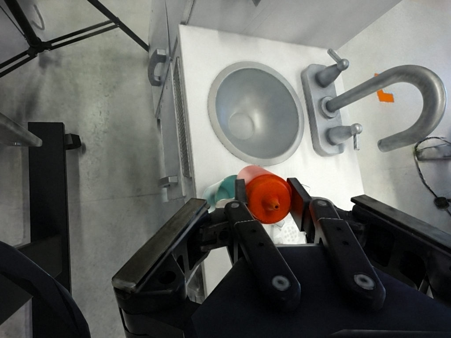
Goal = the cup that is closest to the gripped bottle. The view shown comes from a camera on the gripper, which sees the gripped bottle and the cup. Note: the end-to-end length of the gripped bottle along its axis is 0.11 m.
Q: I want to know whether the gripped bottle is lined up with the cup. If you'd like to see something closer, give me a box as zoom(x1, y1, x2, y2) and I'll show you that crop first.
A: zoom(220, 90, 420, 290)
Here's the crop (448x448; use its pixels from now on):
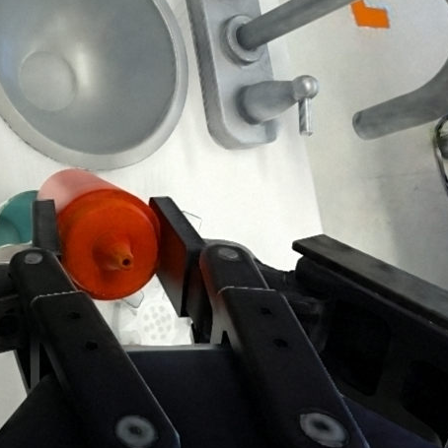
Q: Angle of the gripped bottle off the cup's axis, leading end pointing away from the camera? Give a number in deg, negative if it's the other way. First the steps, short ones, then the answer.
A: Leading end at (72, 204)
50 mm back along its center line: (89, 224)
If it were straight, that would be at (135, 190)
The difference has a component of 44.2 px toward the camera
At about 2.27 px/mm, that's 44.2 / 2.27 = 19.5 mm
Its rear end leans asin(19.5 / 50) = 23° that way, so its leading end points away from the camera
=> 23
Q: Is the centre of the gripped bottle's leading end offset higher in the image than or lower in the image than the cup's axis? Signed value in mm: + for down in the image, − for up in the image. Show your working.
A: Leading end at (72, 204), cup at (38, 240)
Gap along the axis ≈ 8.5 mm
Pushed straight in, it lands at (63, 206)
Its miss has a component of 28.8 px up in the image
Scale that way ≈ 2.12 px/mm
Offset = 28.8 / 2.12 = 13.6 mm
=> -13.6
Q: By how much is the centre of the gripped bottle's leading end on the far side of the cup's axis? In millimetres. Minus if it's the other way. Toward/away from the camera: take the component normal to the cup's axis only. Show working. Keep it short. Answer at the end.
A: Leading end at (72, 204), cup at (38, 240)
Gap along the axis ≈ 8.5 mm
Pushed straight in, it lands at (63, 206)
Its miss has a component of 30.5 px away from the camera
Scale that way ≈ 1.89 px/mm
Offset = 30.5 / 1.89 = 16.1 mm
=> 16.1
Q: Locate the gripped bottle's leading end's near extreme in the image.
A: (35, 207)
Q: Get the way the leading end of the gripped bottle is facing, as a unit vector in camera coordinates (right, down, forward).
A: [-0.01, -0.10, 1.00]
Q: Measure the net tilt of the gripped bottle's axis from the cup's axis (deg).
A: 26 deg
